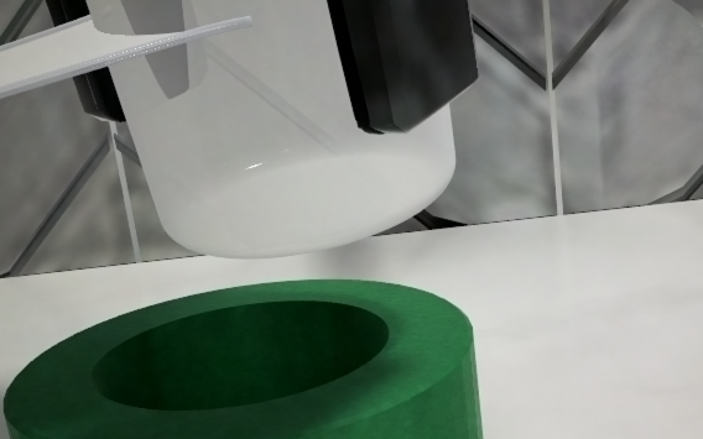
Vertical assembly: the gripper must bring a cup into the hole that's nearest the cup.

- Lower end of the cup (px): [311, 201]
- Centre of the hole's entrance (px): [241, 348]
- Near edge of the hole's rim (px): [243, 405]
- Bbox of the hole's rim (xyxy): [91, 300, 388, 410]
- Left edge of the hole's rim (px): [92, 371]
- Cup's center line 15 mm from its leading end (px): [289, 104]
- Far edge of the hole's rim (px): [240, 305]
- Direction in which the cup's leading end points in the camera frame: [0.18, 0.88, 0.43]
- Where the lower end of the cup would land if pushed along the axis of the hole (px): [331, 345]
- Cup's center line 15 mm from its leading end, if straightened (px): [297, 100]

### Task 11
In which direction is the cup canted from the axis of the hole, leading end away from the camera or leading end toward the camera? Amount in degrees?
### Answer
7.7° away

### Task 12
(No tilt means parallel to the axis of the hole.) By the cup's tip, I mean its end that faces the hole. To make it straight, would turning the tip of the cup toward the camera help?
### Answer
Yes

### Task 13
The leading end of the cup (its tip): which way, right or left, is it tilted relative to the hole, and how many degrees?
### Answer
Right, 5.0°

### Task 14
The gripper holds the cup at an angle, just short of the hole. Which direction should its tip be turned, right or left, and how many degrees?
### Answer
Left, 5.0 degrees

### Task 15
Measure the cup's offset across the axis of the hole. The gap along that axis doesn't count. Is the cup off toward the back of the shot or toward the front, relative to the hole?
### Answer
Toward the front
